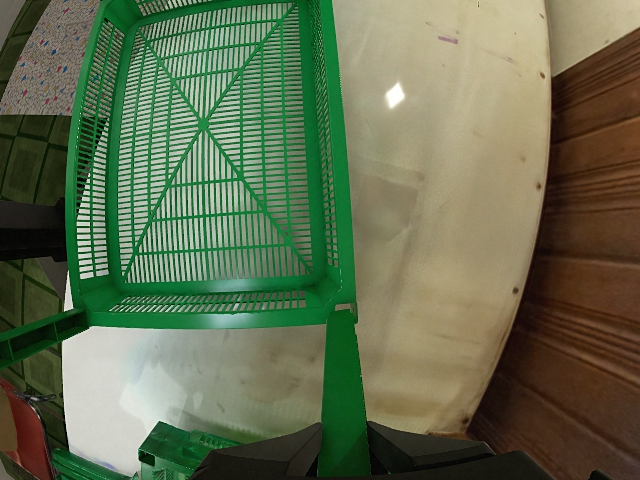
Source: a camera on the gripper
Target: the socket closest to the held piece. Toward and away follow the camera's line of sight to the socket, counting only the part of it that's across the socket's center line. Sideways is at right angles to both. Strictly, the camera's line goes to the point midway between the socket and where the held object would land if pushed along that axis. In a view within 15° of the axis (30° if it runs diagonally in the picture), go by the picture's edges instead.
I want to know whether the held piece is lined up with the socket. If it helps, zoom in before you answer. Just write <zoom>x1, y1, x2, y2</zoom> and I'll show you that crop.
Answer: <zoom>280, 280, 380, 380</zoom>
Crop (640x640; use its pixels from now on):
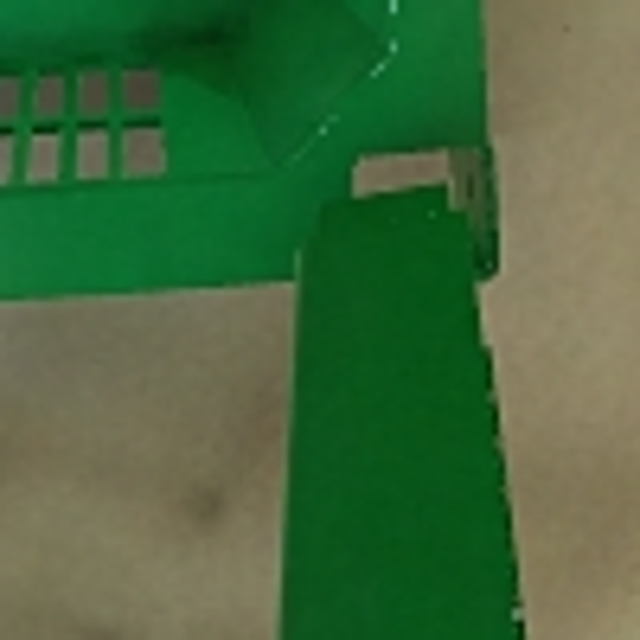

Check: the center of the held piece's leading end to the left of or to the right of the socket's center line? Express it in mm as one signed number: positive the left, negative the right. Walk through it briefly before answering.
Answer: Leading end at (391, 251), socket at (421, 216)
Gap along the axis ≈ 13.0 mm
Pushed straight in, it lands at (377, 222)
Its miss has a component of 41.2 px to the left
Scale that way ≈ 8.24 px/mm
Offset = 41.2 / 8.24 = 5.0 mm
Final answer: 5.0

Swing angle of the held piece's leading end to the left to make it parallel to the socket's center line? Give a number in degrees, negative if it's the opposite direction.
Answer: 11

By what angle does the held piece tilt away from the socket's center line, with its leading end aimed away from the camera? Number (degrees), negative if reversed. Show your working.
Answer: Leading end at (391, 251)
50 mm back along its center line: (401, 497)
If it were straight, that would be at (464, 399)
The difference has a component of 64.4 px further from the camera
At about 9.87 px/mm, that's 64.4 / 9.87 = 6.5 mm
Its tail end leans asin(6.5 / 50) = 7° that way, so its leading end points nearer to the camera
Final answer: -7

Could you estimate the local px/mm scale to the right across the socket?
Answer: 8.2

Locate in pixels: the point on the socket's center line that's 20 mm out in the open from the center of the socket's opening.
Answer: (447, 262)

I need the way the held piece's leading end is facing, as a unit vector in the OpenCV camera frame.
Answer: [0.04, -0.22, 0.97]

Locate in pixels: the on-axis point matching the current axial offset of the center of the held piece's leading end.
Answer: (437, 245)
